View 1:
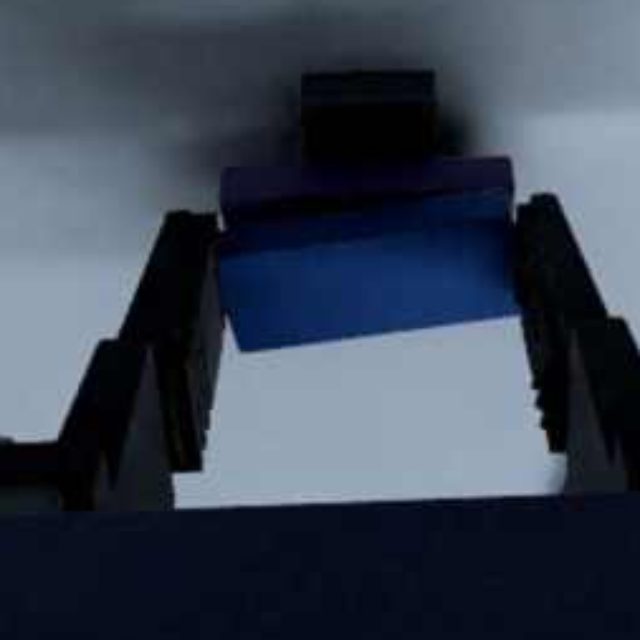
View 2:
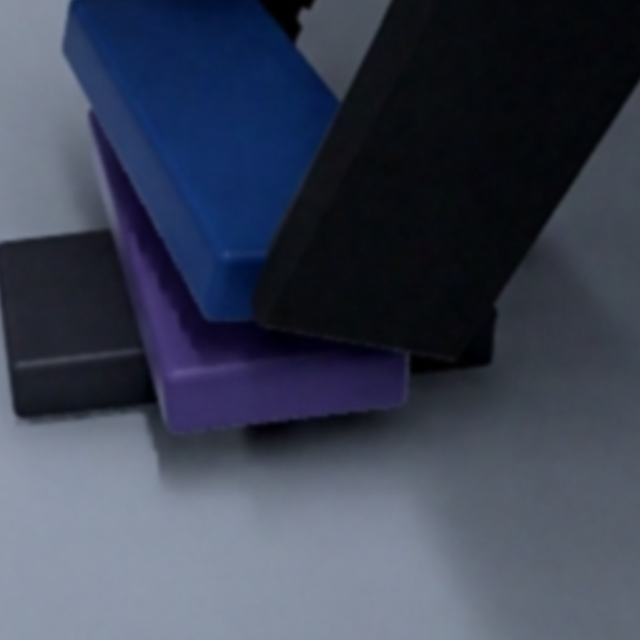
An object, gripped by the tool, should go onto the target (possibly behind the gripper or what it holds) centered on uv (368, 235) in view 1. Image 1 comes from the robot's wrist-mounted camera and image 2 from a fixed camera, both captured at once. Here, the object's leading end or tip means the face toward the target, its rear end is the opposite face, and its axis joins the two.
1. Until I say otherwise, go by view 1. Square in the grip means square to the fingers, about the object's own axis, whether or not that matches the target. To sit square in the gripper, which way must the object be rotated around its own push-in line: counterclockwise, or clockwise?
It must be rotated clockwise, by 7.3 degrees.
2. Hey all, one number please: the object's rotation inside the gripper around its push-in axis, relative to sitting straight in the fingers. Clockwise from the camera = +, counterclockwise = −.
-7.3°
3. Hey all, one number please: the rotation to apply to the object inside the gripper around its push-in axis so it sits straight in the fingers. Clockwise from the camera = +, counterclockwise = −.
7.3°
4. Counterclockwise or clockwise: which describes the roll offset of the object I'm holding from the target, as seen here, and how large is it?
Counterclockwise, 7.7°.
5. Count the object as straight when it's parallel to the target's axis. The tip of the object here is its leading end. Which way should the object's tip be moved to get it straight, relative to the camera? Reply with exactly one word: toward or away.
toward
